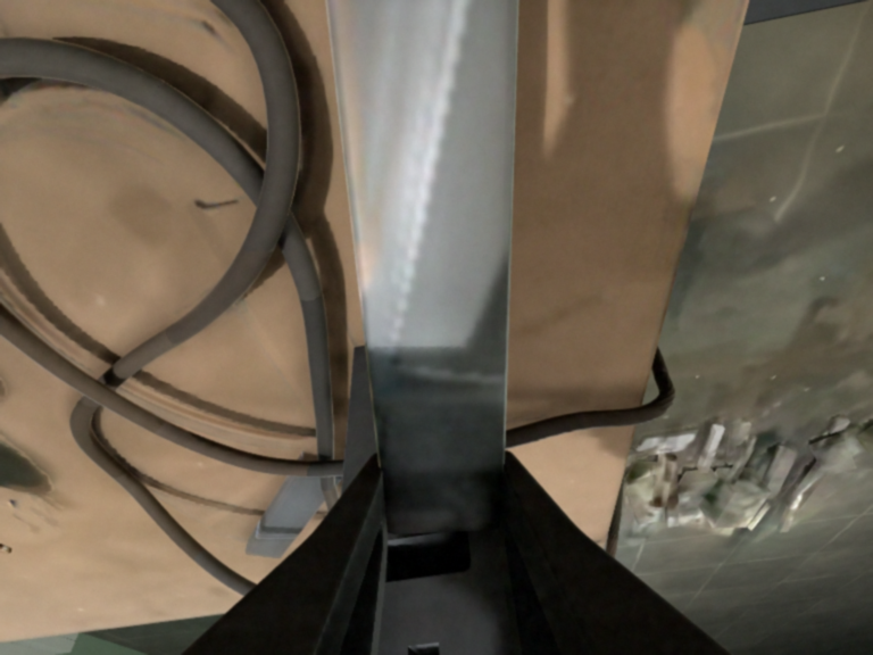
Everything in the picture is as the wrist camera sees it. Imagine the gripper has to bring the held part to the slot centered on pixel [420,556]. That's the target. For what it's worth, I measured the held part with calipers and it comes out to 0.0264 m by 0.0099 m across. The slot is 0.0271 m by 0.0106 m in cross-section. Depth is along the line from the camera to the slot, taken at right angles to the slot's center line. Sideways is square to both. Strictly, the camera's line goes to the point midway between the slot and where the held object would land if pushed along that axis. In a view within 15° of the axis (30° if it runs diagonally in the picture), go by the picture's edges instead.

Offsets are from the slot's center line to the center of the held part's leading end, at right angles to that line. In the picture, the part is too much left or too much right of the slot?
Too much right
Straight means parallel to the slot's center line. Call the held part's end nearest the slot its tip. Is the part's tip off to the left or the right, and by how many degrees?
The left, 18°
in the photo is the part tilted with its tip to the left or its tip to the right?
left
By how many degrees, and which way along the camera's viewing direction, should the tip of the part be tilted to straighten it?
14° away from the camera
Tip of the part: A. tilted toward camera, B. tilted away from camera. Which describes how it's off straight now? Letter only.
A
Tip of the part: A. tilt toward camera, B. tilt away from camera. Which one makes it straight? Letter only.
B
